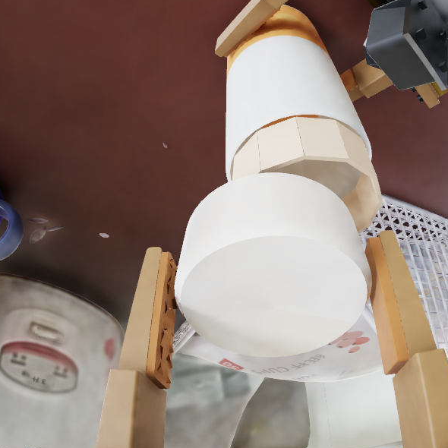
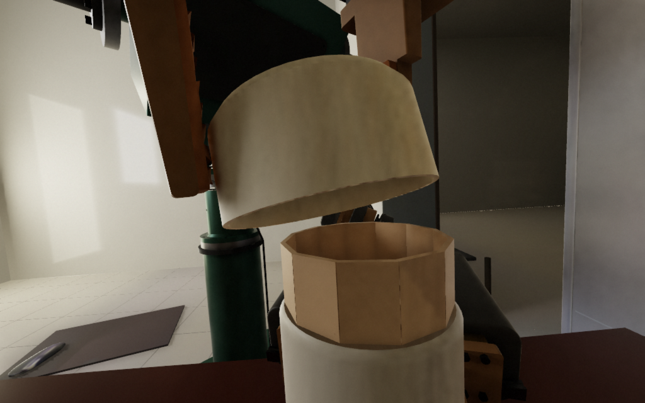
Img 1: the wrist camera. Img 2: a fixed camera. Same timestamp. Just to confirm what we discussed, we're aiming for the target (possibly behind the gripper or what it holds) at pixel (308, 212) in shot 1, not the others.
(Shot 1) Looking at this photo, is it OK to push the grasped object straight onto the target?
Not yet. Tilt the grasped object's back end 15 deg away from the viewer, pivoting on its leading end. Shift the grasped object 12.9 mm to the right and 1.8 mm toward the viewer. Then slide it straight on.
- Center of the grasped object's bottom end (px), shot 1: (271, 247)
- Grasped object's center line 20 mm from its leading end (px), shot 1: (274, 298)
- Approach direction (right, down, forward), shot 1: [-0.06, -0.77, 0.63]
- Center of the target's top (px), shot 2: (362, 235)
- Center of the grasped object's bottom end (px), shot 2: (330, 207)
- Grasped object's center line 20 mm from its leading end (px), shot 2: (313, 134)
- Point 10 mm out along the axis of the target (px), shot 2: (360, 202)
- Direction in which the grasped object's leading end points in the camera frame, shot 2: [0.22, 0.97, -0.13]
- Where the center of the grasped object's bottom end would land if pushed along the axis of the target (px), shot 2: (332, 245)
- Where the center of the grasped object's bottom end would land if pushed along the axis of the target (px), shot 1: (268, 221)
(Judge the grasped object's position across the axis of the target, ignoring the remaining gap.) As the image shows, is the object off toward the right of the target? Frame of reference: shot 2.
No
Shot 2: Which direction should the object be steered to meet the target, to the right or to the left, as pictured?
It should be steered to the right.
